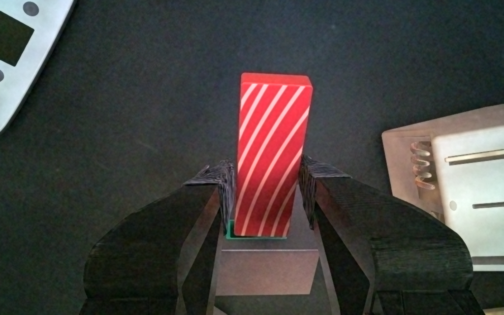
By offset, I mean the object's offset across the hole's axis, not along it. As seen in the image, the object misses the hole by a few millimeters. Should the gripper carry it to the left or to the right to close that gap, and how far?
To the left, 2 mm
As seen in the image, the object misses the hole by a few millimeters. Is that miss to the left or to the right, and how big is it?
To the right, 2 mm
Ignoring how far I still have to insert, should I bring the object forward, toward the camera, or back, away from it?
I should bring it back.
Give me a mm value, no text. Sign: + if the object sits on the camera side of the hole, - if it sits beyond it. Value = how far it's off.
13
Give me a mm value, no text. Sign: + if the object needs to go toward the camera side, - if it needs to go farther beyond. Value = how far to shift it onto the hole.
-13
